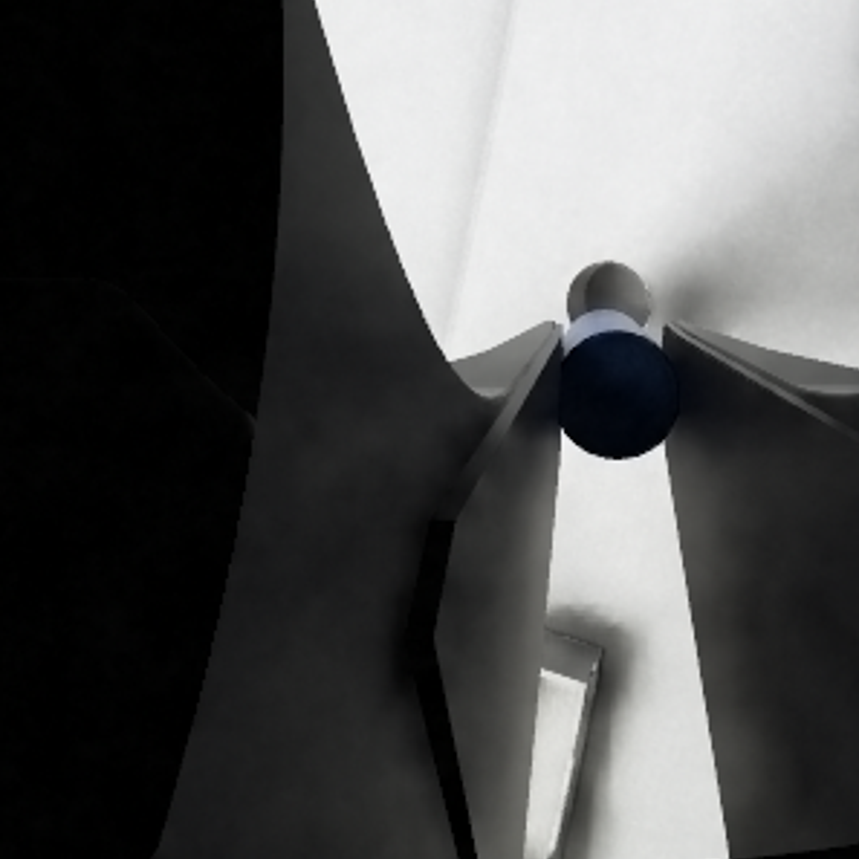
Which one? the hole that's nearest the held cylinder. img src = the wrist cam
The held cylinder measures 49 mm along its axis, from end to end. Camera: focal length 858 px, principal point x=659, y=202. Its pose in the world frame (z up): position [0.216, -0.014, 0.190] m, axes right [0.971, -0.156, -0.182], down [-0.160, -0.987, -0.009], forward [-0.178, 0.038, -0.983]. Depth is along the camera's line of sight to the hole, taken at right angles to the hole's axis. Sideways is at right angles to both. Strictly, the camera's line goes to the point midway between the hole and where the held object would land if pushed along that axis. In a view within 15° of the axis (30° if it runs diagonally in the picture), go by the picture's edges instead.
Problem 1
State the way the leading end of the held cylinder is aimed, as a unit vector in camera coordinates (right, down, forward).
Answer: [-0.09, 0.07, 0.99]
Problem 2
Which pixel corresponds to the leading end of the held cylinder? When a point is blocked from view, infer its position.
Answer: x=605, y=353
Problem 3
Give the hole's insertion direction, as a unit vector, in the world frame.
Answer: [0.00, 0.00, -1.00]
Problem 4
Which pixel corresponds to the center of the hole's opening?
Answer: x=607, y=304
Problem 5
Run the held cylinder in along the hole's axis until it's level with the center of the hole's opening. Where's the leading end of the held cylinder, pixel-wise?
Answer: x=621, y=342
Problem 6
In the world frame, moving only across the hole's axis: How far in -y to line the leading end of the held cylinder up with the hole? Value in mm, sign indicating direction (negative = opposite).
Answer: -8
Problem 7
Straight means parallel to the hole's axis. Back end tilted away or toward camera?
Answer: toward
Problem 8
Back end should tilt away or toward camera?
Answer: away
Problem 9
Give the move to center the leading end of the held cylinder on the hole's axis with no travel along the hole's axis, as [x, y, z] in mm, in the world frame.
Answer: [-1.5, 7.7, 0.0]
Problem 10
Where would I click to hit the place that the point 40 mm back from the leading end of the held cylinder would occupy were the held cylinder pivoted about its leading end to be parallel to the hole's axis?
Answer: x=532, y=403
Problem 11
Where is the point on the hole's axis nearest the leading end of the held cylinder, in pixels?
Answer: x=590, y=312
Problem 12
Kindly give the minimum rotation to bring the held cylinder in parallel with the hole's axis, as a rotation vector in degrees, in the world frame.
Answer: [1, -16, 0]
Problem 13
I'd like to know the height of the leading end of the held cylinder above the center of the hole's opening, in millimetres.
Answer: 13 mm
